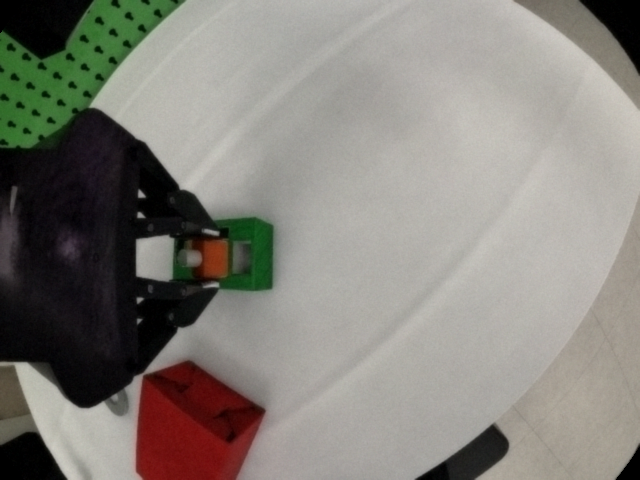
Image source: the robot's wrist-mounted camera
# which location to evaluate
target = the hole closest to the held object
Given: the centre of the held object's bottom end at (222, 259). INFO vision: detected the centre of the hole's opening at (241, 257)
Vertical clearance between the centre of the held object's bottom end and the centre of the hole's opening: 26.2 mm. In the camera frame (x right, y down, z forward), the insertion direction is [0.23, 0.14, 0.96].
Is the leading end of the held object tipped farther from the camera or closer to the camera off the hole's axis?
Closer
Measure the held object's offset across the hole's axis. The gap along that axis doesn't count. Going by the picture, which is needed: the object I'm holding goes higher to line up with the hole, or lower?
higher
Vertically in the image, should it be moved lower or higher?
Higher
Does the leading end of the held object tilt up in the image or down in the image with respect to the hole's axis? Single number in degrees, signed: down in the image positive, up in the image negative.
-4
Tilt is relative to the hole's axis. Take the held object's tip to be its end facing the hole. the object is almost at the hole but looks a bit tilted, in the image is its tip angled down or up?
its tip is angled up.
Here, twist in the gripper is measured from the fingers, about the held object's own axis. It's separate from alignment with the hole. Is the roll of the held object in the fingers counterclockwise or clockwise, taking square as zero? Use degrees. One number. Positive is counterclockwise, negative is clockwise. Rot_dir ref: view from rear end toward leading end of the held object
0
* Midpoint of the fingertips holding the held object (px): (202, 258)
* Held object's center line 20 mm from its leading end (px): (201, 258)
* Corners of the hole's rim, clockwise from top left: (232, 240), (251, 240), (250, 275), (231, 274)
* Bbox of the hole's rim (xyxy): [231, 240, 251, 275]
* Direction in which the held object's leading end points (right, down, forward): [0.34, 0.07, 0.94]
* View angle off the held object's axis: 41°
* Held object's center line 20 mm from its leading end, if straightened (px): (204, 256)
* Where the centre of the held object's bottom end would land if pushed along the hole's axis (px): (241, 261)
